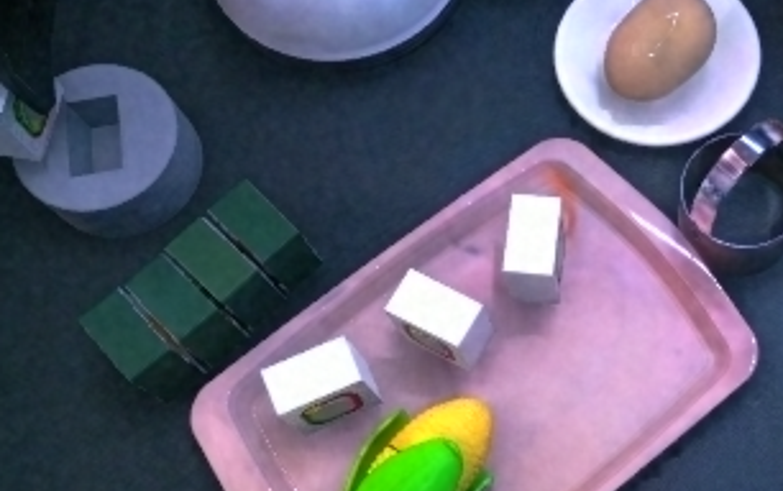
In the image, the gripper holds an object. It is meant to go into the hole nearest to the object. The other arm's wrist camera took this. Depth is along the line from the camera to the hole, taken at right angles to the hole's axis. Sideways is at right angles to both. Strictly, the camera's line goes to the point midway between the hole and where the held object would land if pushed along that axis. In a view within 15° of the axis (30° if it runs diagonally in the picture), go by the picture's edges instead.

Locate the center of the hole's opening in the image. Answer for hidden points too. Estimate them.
(93, 135)
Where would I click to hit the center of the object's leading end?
(28, 121)
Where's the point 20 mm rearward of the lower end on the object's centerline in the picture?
(5, 97)
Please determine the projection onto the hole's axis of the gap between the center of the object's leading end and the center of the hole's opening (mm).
7 mm
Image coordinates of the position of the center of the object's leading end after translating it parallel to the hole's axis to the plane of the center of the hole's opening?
(38, 129)
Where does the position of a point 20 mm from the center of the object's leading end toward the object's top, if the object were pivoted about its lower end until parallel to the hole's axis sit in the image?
(1, 96)
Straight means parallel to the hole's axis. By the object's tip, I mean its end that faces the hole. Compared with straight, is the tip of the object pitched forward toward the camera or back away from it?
The tip is pitched back away from the camera.
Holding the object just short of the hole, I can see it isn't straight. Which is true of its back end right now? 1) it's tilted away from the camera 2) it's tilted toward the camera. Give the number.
2
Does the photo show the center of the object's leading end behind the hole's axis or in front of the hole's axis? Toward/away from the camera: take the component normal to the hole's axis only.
Behind
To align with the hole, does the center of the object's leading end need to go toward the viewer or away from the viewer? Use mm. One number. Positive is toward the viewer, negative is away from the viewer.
20
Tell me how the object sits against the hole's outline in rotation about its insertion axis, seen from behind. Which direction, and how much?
Clockwise, 19 degrees
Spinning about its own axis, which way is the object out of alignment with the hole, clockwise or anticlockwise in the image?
It's out clockwise.
